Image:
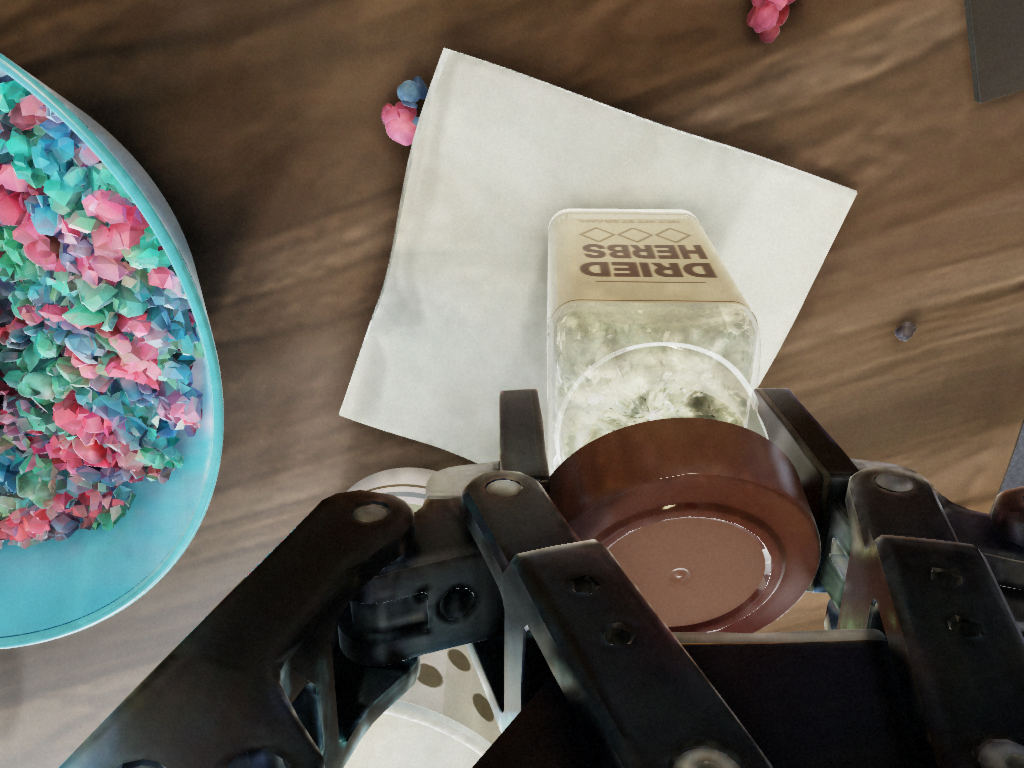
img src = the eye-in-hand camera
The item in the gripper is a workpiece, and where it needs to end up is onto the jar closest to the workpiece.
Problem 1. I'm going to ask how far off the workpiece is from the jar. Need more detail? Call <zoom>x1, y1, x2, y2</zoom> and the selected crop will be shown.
<zoom>510, 288, 990, 768</zoom>
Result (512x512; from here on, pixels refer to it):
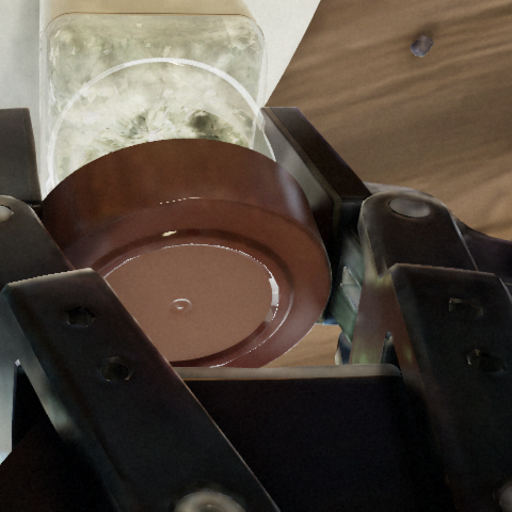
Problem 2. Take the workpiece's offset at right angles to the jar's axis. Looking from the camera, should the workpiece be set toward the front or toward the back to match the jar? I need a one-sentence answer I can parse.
It should be set toward the front.
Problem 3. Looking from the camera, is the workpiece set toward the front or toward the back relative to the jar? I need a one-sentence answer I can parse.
It is set toward the back.
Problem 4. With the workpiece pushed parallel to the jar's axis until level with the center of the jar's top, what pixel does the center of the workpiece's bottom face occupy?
[156, 196]
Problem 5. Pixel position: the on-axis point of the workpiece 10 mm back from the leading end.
[177, 293]
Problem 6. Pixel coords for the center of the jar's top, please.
[165, 188]
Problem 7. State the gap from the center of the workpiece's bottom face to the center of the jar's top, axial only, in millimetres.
13.9 mm
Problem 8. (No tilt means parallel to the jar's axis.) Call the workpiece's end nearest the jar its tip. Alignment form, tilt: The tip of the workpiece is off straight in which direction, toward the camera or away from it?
The tip is off straight by 13° toward the camera.
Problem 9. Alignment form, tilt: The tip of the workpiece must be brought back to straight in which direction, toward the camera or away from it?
The tip must be brought back 13° away from the camera.
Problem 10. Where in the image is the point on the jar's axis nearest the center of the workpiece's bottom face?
[176, 235]
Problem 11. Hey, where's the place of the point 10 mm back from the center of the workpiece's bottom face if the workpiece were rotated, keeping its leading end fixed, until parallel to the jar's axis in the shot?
[175, 282]
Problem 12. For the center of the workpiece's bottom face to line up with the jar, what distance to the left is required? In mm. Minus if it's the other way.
-1.8
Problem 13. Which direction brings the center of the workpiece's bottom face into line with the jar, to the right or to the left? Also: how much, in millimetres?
right, 1.8 mm
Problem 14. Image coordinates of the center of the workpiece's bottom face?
[167, 243]
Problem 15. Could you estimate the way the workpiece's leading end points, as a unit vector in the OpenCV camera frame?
[-0.02, -0.63, 0.78]
